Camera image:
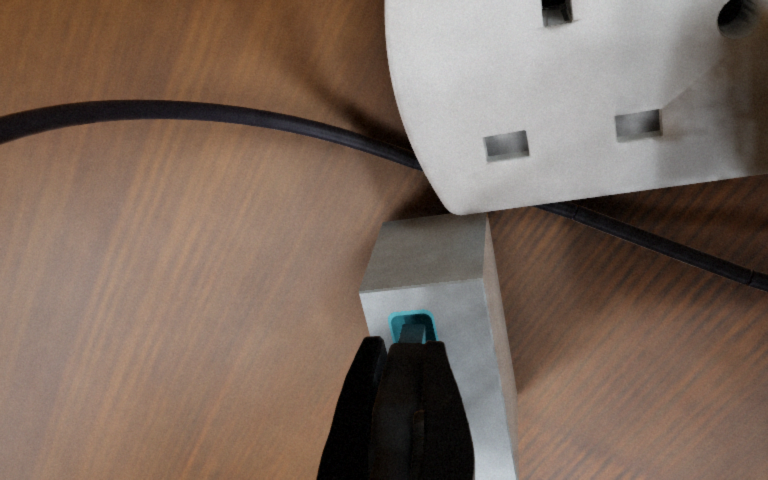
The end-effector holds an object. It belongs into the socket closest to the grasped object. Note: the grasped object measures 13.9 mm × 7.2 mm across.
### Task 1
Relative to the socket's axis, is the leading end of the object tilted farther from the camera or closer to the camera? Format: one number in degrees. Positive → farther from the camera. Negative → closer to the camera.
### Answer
11
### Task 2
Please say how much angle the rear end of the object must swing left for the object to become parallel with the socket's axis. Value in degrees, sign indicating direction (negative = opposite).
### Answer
0
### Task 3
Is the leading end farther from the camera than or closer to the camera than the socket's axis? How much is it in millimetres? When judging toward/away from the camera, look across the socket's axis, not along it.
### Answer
0.0 mm
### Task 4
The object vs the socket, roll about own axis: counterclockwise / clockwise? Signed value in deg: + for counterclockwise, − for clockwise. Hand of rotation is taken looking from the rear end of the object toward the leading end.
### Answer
-9
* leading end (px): [414, 352]
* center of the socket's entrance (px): [416, 346]
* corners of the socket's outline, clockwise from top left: [389, 316], [430, 312], [443, 374], [404, 377]
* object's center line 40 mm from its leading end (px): [391, 471]
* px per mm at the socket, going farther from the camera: 4.1
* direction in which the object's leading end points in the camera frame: [0.12, -0.28, 0.95]
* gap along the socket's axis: 2.3 mm
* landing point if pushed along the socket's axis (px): [415, 345]
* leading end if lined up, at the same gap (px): [415, 353]
